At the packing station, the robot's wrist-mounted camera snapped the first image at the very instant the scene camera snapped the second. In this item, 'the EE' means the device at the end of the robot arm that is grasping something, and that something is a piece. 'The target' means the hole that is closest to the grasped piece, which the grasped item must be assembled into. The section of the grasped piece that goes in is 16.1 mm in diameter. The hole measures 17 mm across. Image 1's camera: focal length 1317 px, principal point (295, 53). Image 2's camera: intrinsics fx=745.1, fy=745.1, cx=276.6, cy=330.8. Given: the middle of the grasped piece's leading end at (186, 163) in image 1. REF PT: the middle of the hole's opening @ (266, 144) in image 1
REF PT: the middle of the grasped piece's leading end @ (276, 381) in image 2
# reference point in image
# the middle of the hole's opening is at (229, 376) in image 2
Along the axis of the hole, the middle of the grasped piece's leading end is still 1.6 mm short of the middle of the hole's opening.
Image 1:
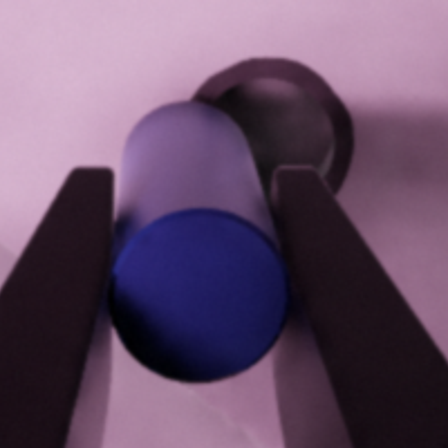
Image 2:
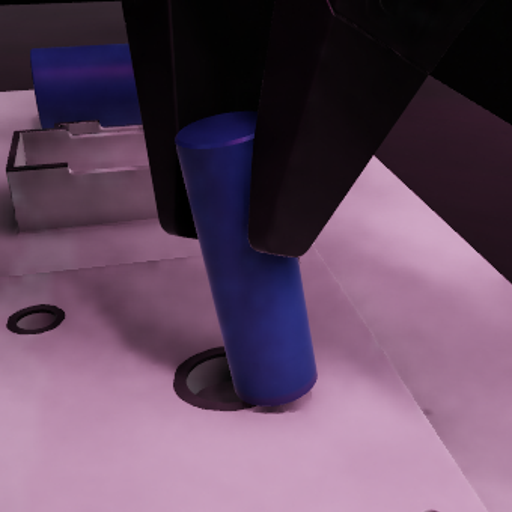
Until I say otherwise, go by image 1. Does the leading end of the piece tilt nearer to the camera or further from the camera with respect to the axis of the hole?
further
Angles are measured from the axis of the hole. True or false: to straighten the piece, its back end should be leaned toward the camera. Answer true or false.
false
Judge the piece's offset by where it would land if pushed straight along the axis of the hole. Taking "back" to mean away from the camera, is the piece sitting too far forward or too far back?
too far back
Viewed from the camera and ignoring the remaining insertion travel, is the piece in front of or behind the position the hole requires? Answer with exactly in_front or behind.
behind
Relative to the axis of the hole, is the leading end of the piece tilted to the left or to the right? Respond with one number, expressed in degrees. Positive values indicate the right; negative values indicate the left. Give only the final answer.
-6
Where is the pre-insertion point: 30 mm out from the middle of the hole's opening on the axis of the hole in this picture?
(255, 237)
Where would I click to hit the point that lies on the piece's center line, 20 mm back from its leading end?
(190, 206)
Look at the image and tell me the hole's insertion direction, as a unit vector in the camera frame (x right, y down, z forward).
[0.01, -0.25, 0.97]
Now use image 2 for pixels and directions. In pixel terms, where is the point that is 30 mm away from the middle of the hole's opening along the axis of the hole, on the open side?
(222, 236)
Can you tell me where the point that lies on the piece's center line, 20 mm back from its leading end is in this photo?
(257, 291)
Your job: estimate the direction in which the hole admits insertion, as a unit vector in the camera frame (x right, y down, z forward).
[0.01, 0.85, 0.53]
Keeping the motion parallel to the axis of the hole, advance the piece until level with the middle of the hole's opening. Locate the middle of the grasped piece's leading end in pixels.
(276, 388)
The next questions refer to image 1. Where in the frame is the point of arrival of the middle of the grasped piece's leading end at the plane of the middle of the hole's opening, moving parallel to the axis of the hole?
(187, 159)
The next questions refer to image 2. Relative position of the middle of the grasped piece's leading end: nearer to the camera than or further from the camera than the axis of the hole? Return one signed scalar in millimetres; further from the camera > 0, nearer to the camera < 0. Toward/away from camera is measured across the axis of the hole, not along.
-4.6
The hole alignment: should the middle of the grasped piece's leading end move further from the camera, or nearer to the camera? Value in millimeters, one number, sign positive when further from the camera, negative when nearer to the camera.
+4.6
